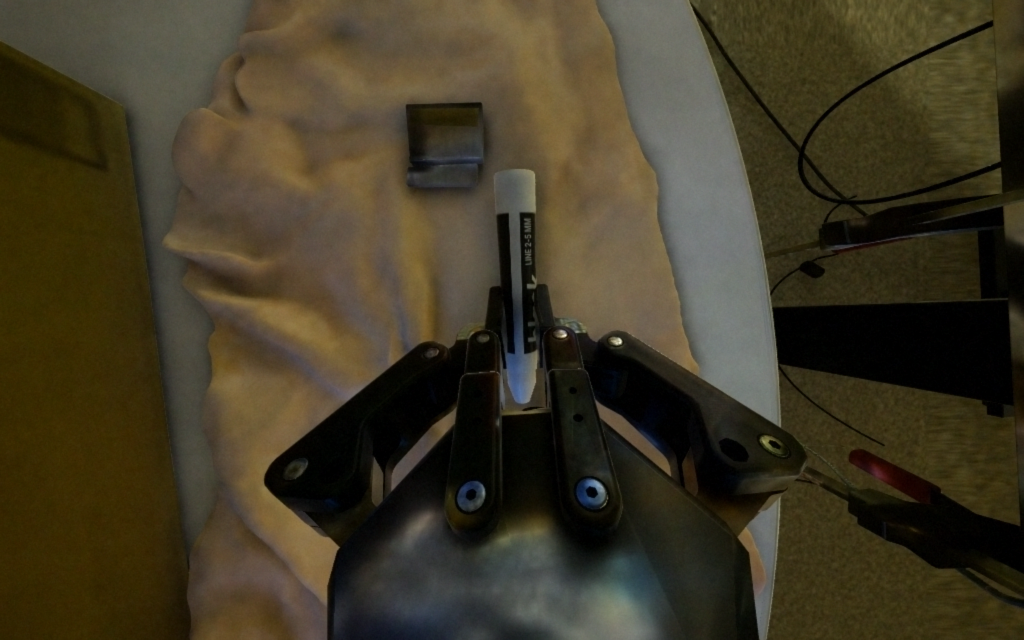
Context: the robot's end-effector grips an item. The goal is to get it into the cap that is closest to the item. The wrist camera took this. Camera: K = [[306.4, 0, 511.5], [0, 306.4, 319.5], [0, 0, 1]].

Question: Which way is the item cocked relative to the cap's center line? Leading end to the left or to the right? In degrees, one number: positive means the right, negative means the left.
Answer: 1

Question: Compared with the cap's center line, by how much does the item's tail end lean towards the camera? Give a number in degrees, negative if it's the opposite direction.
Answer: 15

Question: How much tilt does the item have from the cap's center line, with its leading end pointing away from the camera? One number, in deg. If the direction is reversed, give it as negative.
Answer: 15

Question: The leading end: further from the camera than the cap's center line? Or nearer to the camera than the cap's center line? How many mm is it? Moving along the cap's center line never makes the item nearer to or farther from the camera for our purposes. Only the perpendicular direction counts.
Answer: nearer, 2.3 mm
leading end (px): [522, 399]
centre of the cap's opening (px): [536, 410]
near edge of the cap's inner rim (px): [536, 415]
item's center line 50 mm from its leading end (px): [519, 306]
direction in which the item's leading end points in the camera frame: [0.04, 0.97, 0.25]
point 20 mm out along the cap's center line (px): [535, 373]
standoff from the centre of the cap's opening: 6.6 mm
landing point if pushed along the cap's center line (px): [522, 412]
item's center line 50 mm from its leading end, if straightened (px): [520, 304]
